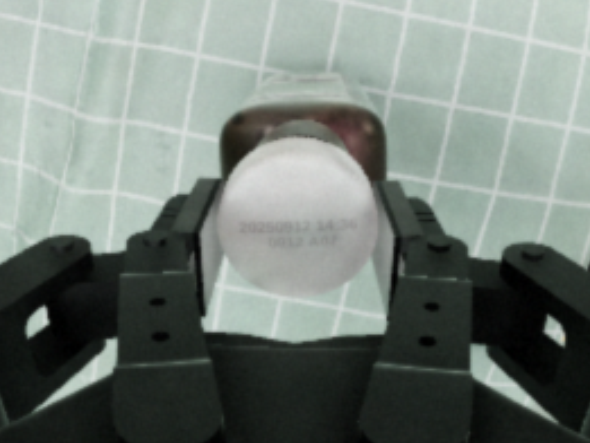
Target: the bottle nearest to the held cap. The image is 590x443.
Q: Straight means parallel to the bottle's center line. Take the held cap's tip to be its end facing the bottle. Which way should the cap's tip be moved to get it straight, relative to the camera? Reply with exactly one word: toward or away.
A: away
